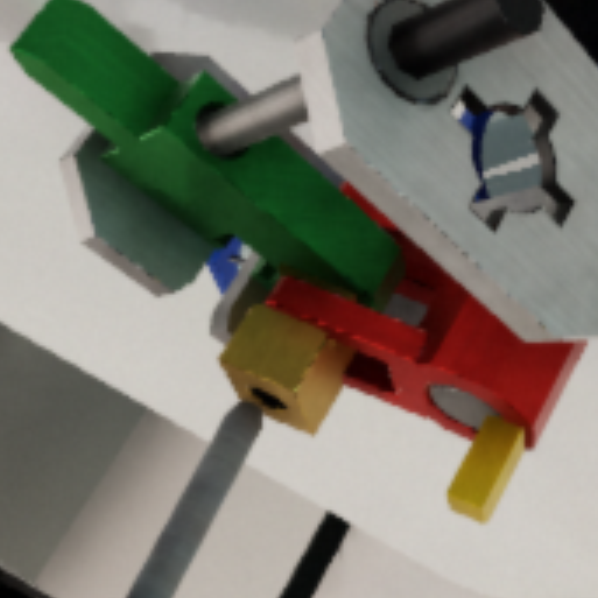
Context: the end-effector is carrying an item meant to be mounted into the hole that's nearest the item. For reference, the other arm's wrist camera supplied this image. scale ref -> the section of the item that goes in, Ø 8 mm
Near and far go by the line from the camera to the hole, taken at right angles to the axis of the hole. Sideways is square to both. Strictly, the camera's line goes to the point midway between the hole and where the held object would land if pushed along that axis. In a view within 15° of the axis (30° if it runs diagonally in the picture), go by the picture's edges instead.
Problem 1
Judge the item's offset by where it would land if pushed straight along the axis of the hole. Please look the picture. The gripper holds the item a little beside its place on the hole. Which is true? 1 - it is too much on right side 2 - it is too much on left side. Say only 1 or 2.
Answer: 2
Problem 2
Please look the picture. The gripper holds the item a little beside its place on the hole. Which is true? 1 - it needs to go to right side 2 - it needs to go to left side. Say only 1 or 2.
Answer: 1
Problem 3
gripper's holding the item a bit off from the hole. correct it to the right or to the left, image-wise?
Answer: to the right
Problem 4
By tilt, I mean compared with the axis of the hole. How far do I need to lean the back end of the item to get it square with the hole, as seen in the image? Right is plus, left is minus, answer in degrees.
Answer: -3°
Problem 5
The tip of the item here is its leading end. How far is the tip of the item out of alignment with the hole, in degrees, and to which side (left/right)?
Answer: 3 degrees, left
